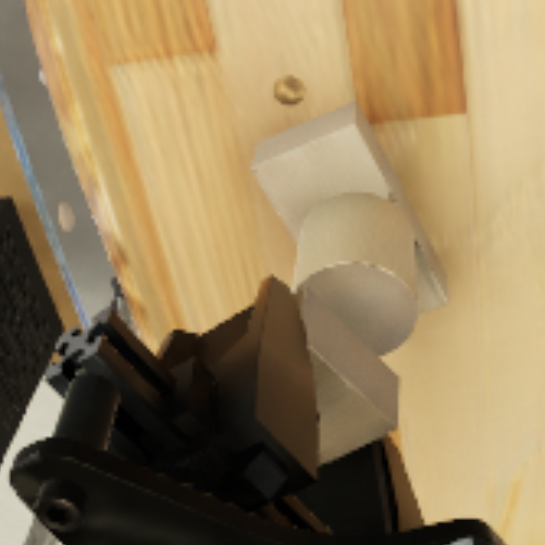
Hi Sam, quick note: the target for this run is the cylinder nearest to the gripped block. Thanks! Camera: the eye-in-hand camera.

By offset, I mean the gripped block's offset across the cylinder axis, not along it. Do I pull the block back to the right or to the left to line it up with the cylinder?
right
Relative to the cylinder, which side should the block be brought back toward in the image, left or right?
Right
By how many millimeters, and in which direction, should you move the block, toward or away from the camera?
3.0 mm away from the camera
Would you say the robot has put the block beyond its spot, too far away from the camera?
No
